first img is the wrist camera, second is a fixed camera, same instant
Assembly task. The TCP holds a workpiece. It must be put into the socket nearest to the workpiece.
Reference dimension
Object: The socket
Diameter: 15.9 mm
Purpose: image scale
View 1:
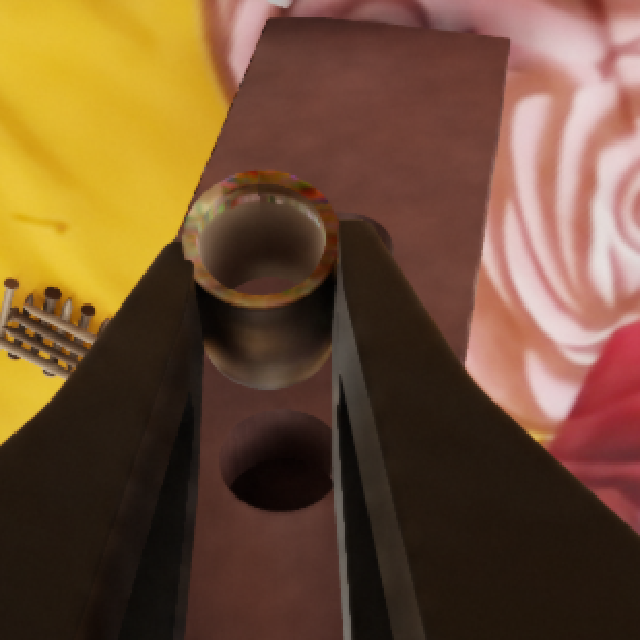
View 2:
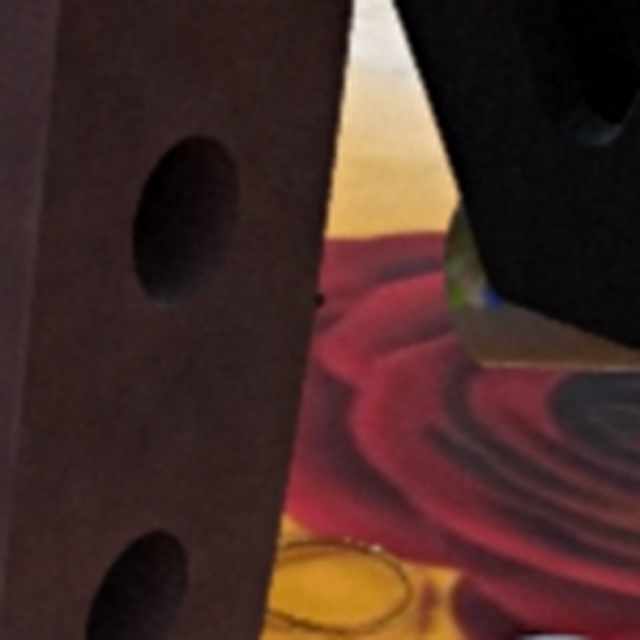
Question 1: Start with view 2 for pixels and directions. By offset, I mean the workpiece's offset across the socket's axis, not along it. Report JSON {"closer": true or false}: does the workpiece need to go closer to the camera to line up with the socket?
{"closer": false}
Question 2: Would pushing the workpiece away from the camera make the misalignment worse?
No
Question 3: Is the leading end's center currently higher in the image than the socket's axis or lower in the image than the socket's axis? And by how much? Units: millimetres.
2.6 mm higher
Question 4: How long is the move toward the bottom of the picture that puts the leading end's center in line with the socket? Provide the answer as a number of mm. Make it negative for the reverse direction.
2.6
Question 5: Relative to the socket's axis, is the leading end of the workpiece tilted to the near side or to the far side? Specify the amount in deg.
7° to the far side
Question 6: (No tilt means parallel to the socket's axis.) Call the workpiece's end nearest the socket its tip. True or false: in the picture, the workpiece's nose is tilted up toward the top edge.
False
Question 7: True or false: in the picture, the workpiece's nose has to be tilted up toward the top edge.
True
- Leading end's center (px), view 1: (269, 326)
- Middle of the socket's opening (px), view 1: (281, 459)
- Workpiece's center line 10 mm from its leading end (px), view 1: (265, 285)
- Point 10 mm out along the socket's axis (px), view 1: (279, 414)
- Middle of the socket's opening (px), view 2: (188, 221)
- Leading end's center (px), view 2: (490, 272)
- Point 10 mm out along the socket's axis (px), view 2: (279, 246)
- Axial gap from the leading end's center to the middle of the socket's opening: 30.2 mm
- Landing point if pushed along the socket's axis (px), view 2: (190, 192)
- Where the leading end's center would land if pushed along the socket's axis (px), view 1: (277, 476)
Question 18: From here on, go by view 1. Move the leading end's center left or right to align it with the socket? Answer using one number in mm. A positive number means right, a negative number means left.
0.6
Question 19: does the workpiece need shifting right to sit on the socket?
yes
